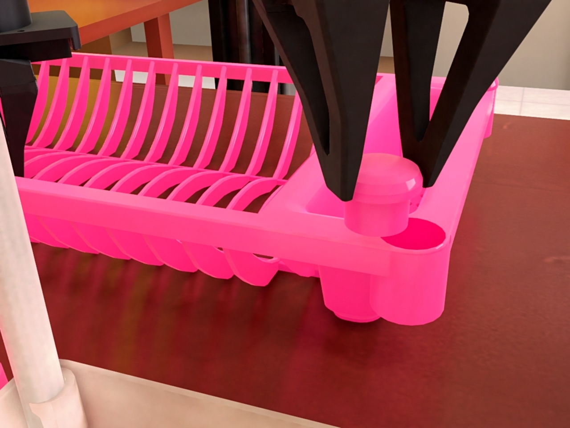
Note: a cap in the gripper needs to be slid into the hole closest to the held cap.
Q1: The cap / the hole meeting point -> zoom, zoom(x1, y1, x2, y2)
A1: zoom(230, 110, 480, 360)
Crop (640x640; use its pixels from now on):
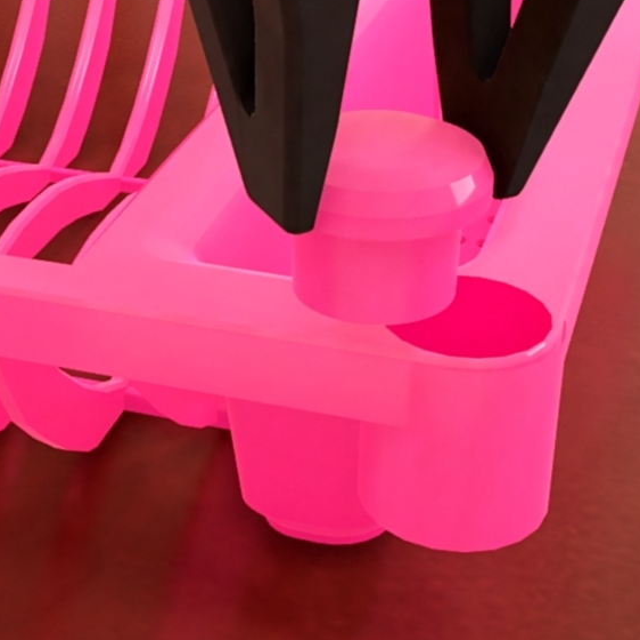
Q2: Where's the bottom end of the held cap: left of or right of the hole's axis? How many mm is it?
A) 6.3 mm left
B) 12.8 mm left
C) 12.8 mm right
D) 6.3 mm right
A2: B
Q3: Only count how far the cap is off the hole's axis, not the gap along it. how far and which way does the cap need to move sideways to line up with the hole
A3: 12.8 mm right
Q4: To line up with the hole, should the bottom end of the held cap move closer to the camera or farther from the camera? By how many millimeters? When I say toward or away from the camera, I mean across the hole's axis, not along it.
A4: farther, 9.4 mm
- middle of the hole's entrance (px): (465, 316)
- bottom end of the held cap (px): (373, 285)
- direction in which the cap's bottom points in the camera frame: [0.02, 0.89, 0.45]
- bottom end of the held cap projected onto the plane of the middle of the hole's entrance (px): (370, 343)
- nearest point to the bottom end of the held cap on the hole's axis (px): (469, 259)
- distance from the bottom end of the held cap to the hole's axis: 15.9 mm
